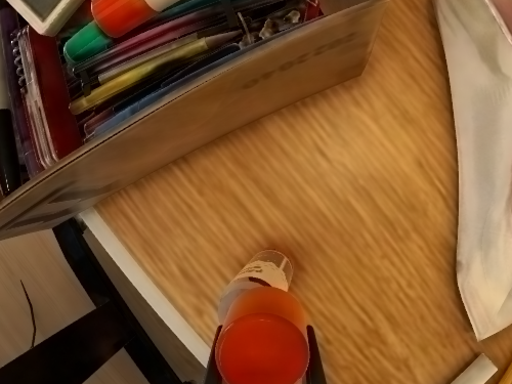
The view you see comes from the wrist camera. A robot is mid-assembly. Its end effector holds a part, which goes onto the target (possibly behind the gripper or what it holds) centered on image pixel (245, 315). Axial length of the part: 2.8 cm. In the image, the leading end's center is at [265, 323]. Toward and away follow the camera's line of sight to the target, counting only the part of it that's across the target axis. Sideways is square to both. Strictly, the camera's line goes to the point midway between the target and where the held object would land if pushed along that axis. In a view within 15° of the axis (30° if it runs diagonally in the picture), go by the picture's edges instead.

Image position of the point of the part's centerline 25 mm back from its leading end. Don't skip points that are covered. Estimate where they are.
[264, 355]
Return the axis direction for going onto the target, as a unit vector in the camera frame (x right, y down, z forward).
[0.09, -0.16, 0.98]
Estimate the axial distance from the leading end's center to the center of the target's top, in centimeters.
1.76 cm
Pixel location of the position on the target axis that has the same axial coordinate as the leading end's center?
[236, 332]
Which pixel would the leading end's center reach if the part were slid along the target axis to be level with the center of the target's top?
[271, 307]
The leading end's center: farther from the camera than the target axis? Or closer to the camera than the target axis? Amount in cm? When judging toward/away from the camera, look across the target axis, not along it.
Closer, 0.73 cm
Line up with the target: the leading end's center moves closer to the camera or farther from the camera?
Farther
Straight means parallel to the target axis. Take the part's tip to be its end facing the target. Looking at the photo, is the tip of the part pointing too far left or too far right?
It's pointing too far left.
